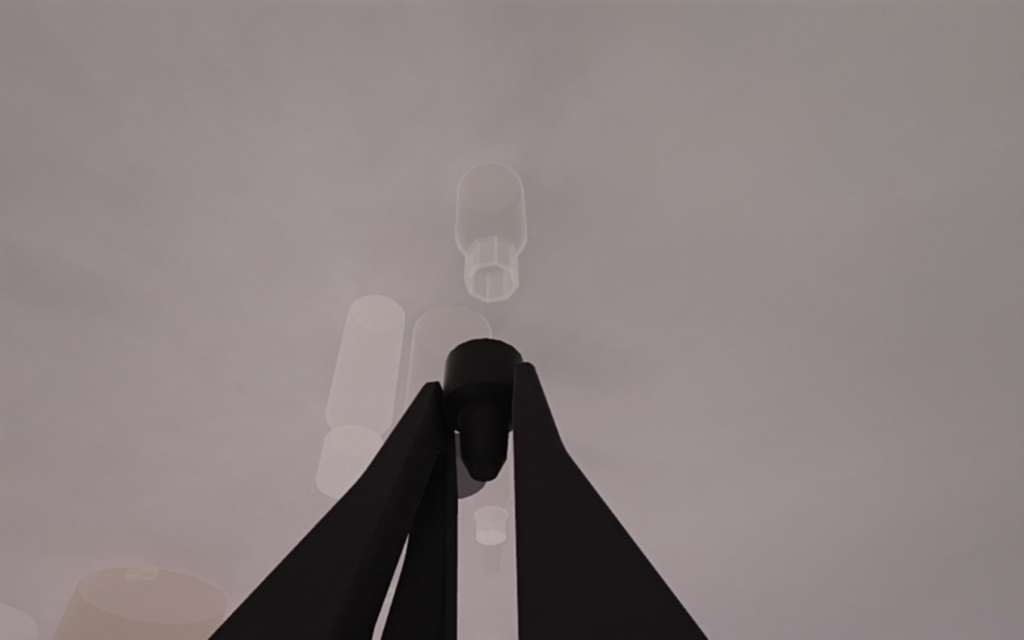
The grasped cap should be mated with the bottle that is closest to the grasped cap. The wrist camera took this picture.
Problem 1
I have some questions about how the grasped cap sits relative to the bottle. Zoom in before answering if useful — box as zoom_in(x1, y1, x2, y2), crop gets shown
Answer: zoom_in(300, 210, 610, 520)
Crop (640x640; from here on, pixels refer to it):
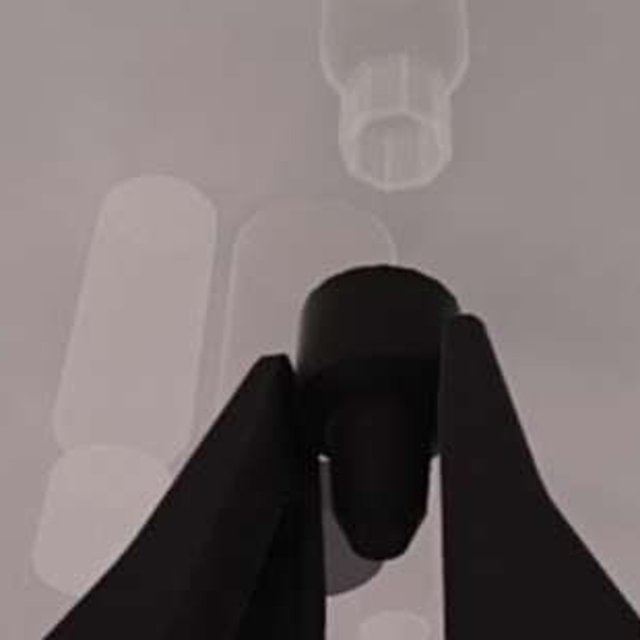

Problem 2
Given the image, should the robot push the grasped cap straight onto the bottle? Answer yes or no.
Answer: No. Tilt the grasped cap's tail end 3° away from the camera, pivoting on its leading end. Shift the grasped cap 1.8 mm right and 4.7 mm towards the camera. Then guide it straight on.
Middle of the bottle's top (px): (395, 150)
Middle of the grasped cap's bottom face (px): (381, 324)
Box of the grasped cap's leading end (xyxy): [299, 264, 463, 379]
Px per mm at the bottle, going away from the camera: 6.2
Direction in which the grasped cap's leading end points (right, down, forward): [-0.01, -0.66, 0.76]
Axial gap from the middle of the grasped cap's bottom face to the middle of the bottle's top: 24.4 mm
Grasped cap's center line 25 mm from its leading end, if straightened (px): (382, 516)
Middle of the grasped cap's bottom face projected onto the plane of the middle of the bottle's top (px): (380, 178)
